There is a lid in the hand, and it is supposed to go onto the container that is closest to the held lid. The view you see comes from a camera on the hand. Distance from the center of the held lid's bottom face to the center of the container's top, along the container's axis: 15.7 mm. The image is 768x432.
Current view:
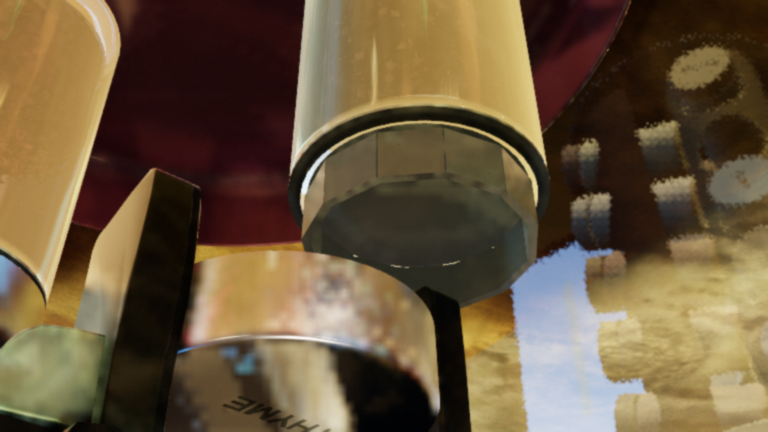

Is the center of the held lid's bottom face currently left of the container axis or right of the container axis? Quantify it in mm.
Left, 20.2 mm
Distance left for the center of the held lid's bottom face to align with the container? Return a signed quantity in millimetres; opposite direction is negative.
-20.2
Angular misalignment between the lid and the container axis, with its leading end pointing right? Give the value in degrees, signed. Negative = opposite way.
-1
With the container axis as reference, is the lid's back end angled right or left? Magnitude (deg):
Right, 1°
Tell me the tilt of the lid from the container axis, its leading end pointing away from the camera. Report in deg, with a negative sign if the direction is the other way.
-1
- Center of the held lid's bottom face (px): (286, 336)
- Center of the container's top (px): (420, 250)
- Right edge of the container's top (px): (539, 253)
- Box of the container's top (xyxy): [301, 171, 538, 313]
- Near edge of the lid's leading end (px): (276, 249)
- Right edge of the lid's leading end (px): (434, 335)
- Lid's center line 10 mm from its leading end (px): (282, 399)
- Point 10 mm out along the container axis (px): (422, 304)
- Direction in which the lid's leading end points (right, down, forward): [-0.03, -0.79, 0.62]
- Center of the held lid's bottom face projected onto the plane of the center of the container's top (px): (293, 249)
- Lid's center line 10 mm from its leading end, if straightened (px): (281, 399)
